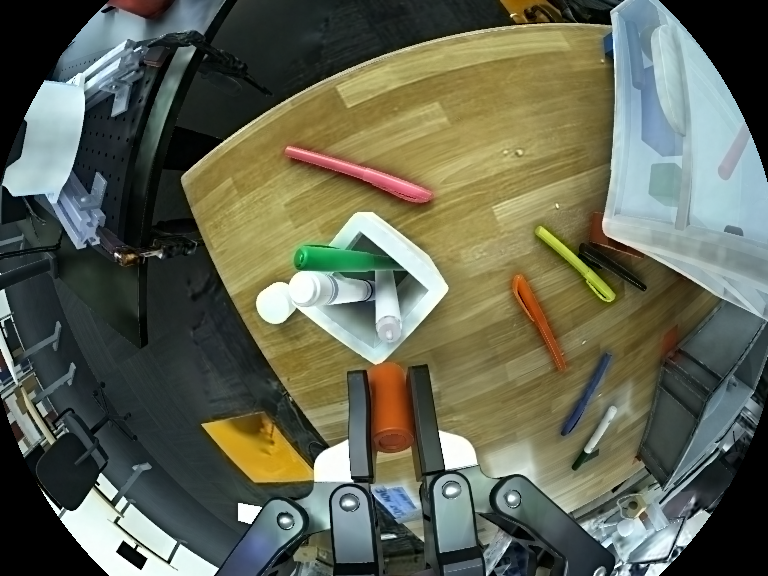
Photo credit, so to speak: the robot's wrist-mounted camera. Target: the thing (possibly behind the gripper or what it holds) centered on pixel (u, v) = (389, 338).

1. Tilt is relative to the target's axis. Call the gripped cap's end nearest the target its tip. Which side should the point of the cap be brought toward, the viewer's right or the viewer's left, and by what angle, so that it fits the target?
The viewer's right, 6°
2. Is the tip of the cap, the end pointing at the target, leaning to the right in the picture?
No
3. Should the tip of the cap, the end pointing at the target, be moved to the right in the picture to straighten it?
Yes
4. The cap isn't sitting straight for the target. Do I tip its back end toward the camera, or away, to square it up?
Toward
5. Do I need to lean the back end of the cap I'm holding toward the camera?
Yes.
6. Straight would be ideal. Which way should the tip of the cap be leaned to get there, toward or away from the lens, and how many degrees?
Away from the lens, 7°
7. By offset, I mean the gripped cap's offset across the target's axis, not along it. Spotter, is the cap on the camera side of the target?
No
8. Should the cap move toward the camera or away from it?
toward
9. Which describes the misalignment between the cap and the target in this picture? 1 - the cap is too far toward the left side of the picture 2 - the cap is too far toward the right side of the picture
1
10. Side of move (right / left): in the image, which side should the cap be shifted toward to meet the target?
Right
